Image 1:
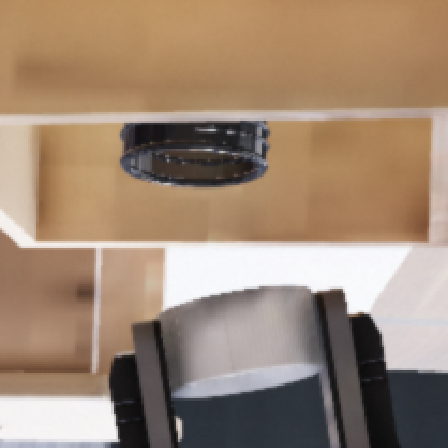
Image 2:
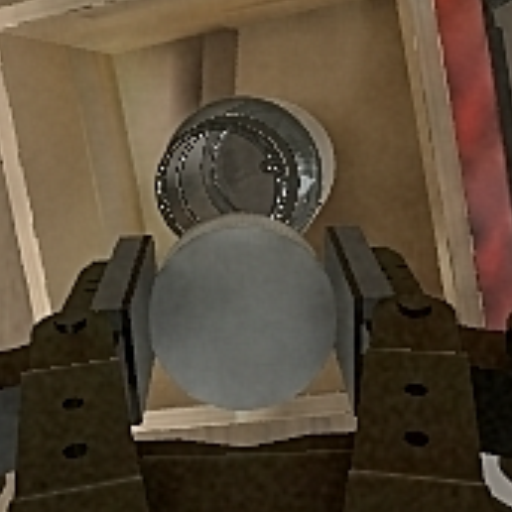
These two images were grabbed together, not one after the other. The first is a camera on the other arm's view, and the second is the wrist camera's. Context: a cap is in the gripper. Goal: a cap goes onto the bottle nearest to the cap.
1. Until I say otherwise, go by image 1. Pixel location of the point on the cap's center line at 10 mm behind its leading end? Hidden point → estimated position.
[240, 346]
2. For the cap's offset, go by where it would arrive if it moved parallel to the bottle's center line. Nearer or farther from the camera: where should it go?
nearer
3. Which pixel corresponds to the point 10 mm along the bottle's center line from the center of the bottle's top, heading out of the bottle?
[192, 215]
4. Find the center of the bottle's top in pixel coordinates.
[193, 169]
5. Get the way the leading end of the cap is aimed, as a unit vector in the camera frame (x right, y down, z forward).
[-0.16, -0.99, 0.02]
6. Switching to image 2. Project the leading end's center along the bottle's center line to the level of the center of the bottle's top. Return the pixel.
[261, 272]
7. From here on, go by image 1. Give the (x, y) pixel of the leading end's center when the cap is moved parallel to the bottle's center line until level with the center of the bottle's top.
[237, 194]
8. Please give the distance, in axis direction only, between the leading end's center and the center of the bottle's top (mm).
26
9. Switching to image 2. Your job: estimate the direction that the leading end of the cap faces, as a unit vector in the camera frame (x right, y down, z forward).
[0.04, -0.12, 0.99]
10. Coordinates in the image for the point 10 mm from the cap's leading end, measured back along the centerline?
[241, 308]
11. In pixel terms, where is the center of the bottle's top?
[216, 189]
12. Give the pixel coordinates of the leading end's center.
[241, 296]
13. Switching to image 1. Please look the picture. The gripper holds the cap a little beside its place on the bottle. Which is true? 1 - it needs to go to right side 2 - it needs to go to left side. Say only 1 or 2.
2
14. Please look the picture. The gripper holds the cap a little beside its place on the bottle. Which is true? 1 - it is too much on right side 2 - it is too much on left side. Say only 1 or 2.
1
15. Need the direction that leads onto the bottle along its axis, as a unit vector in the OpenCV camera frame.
[0.03, -1.00, 0.02]
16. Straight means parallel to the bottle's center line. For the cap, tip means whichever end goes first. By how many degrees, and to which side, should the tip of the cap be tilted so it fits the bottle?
11° to the right
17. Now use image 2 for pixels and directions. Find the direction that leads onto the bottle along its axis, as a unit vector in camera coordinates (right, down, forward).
[0.24, -0.12, 0.96]
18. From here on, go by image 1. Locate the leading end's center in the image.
[233, 304]
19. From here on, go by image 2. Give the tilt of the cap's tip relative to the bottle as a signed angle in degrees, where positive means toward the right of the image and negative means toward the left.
-11°
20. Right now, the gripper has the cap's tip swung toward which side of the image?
Left
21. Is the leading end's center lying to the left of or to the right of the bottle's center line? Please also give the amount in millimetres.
11 mm right
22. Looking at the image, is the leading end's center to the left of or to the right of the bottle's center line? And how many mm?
11 mm right
